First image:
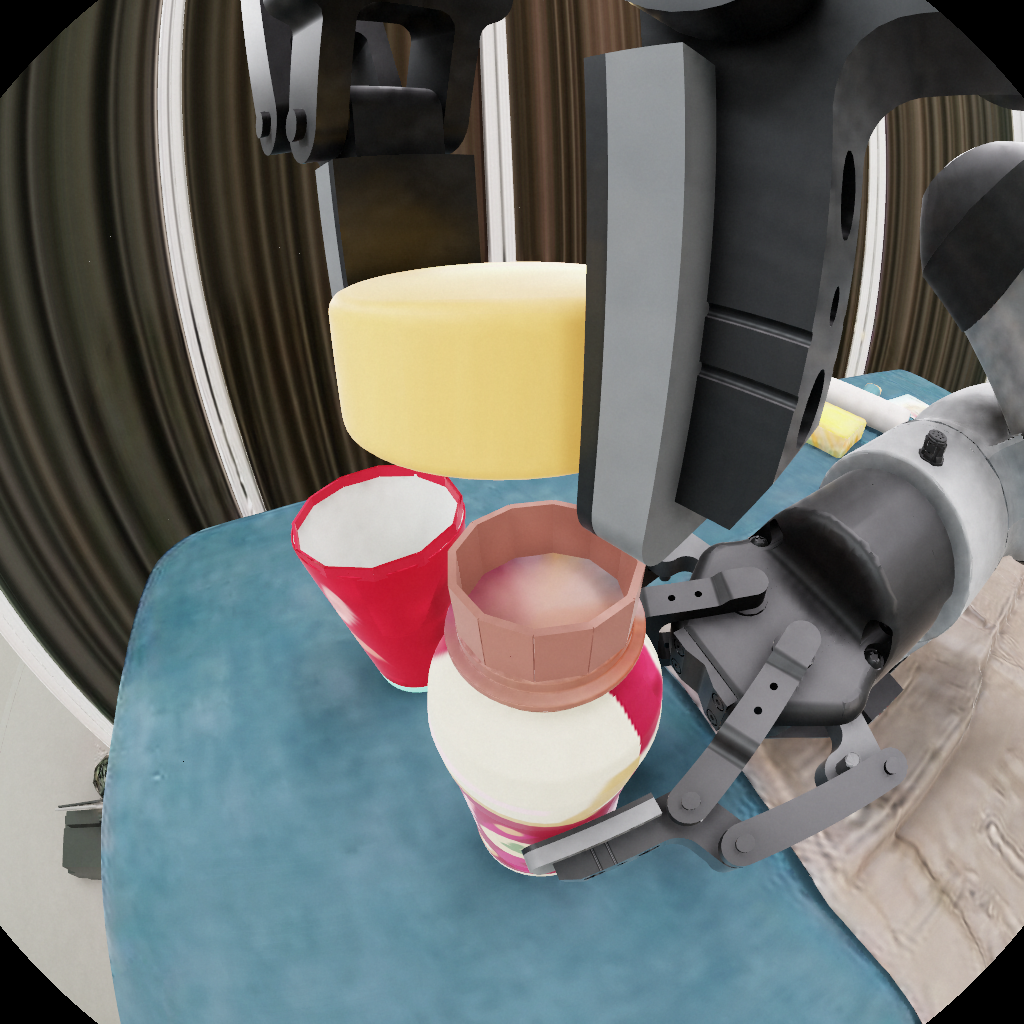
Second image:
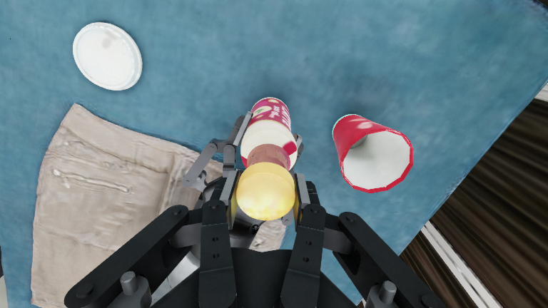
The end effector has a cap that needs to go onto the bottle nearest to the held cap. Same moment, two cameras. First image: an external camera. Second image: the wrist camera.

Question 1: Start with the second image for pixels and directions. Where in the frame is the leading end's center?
(267, 184)
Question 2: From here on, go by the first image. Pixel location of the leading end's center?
(504, 408)
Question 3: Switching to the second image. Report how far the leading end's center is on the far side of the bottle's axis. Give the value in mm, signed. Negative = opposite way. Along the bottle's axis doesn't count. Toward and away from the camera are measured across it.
-7.6
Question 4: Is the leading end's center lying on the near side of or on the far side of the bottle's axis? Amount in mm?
7.6 mm to the near side
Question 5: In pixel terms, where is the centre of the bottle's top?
(268, 173)
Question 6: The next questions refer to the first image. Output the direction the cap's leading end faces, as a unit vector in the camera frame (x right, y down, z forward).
[0.00, 0.82, 0.57]
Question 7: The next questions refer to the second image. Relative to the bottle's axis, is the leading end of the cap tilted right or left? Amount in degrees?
0°
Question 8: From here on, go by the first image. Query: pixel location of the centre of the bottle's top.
(546, 555)
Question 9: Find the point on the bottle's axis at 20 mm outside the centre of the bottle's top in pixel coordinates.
(546, 448)
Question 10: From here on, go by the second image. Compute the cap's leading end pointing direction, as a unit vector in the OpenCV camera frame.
[0.01, -0.47, 0.88]
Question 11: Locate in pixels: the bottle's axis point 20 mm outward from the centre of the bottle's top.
(267, 186)
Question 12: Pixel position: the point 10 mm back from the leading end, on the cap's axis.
(266, 192)
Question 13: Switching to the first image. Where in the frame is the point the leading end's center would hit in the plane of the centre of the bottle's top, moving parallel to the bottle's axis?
(513, 579)
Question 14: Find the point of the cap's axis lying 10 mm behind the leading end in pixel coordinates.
(503, 326)
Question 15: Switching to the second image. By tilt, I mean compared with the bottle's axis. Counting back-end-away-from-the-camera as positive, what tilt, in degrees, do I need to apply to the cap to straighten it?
-3 degrees
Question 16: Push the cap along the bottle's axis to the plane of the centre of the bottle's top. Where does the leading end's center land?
(268, 165)
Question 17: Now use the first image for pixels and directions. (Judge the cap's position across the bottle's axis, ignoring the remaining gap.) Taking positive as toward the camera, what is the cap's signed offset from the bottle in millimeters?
+5.4 mm
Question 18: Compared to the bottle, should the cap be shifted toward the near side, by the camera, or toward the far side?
Toward the far side, 5.4 mm.
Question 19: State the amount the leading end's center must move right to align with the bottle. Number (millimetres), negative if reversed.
5.3
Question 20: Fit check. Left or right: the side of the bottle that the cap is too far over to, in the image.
Left
